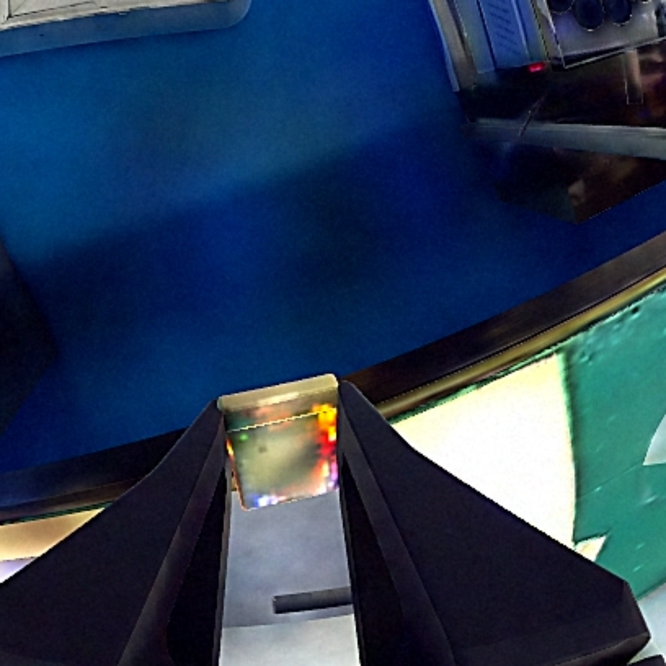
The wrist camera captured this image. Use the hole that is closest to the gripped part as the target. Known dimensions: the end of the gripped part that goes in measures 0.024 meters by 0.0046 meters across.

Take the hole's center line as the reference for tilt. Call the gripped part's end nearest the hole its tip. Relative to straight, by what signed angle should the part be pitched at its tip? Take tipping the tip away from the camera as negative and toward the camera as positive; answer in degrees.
+11.8°
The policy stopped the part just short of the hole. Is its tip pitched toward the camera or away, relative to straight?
Its tip is pitched away from the camera.
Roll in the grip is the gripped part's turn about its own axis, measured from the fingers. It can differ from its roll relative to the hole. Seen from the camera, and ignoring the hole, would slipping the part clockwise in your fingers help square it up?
Yes
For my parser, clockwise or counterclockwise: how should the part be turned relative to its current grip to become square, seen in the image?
clockwise
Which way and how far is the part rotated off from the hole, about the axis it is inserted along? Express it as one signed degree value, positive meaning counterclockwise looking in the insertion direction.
+7.6°
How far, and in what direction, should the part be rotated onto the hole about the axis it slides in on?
7.6 degrees clockwise
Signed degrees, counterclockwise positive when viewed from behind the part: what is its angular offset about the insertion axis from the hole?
+7.6
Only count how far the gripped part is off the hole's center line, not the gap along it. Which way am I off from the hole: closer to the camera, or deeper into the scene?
Deeper into the scene.
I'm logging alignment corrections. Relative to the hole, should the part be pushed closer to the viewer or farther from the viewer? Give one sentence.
It should be pushed closer to the viewer.
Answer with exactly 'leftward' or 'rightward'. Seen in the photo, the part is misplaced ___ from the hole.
leftward
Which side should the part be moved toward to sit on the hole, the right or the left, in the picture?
right
